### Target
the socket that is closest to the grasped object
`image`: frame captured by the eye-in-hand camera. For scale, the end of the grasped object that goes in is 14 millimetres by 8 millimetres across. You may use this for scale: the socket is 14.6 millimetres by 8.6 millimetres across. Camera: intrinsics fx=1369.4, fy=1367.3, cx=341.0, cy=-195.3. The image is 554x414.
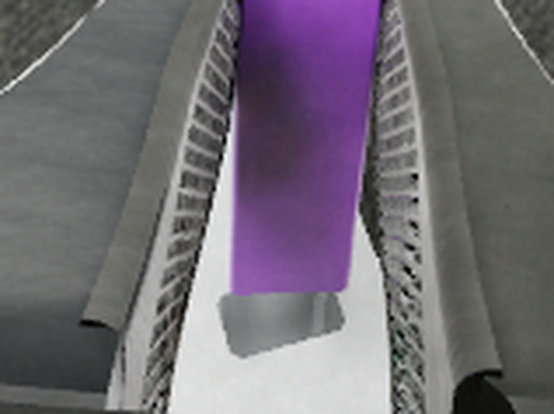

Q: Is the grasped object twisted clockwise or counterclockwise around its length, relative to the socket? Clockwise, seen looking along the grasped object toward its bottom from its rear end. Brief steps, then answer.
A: Across its bottom, its midline runs from (227, 269) to (346, 266)
Matched to the socket, that would run from (229, 282) to (343, 253)
So it's rolled about 15° clockwise
So: Clockwise
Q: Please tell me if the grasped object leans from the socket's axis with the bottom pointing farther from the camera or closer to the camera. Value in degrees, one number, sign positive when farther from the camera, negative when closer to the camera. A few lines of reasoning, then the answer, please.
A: If it were straight, the grasped object would be seen about 30° from end-on
It's seen about 35° from end-on
Its rear end leans 35 - 30 = 5° farther from the camera, so its bottom points closer to the camera
So: -5
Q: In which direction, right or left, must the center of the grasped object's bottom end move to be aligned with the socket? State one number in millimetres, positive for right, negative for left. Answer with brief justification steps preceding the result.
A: Bottom at (287, 268), socket at (280, 312)
Gap along the axis ≈ 10.8 mm
Pushed straight in, it lands at (283, 314)
Its miss has a component of 2.6 px right
Scale that way ≈ 8.17 px/mm
Offset = 2.6 / 8.17 = 0.3 mm
So: -0.3
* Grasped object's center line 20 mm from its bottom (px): (295, 157)
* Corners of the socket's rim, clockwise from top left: (213, 296), (326, 266), (348, 328), (232, 361)
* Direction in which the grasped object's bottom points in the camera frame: [-0.07, 0.80, 0.59]
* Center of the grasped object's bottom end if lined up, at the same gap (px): (284, 266)
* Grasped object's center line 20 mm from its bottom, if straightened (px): (295, 170)
